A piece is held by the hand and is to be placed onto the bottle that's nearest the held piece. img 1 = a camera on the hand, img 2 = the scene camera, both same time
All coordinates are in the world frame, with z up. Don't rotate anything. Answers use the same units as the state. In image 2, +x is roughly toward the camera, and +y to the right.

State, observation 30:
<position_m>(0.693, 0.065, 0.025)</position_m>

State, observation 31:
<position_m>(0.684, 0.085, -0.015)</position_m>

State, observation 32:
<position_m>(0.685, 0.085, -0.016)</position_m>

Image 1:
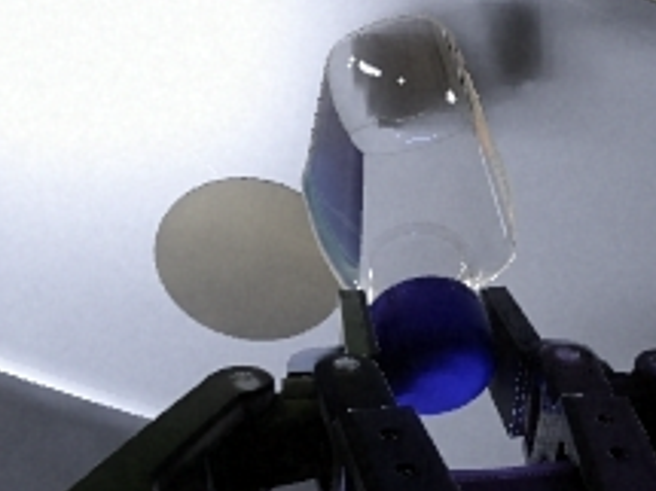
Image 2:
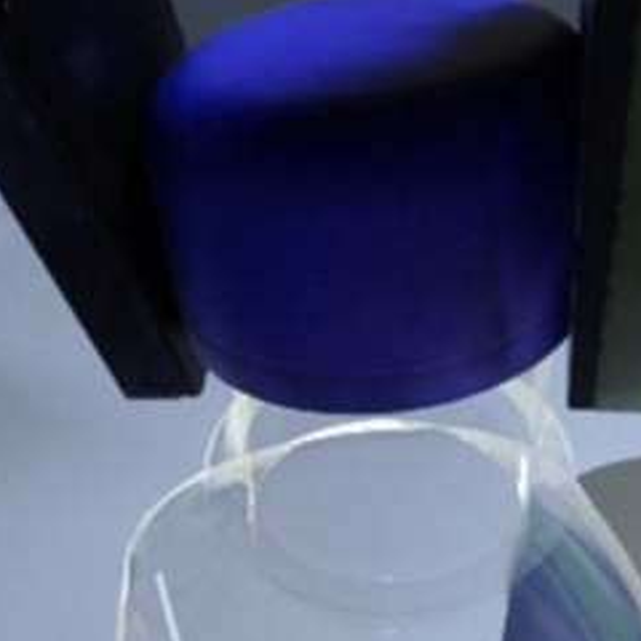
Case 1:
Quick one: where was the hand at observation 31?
(0.684, 0.085, -0.015)

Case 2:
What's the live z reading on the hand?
-0.016 m

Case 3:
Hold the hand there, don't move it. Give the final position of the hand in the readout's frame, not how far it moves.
(0.685, 0.085, -0.016)
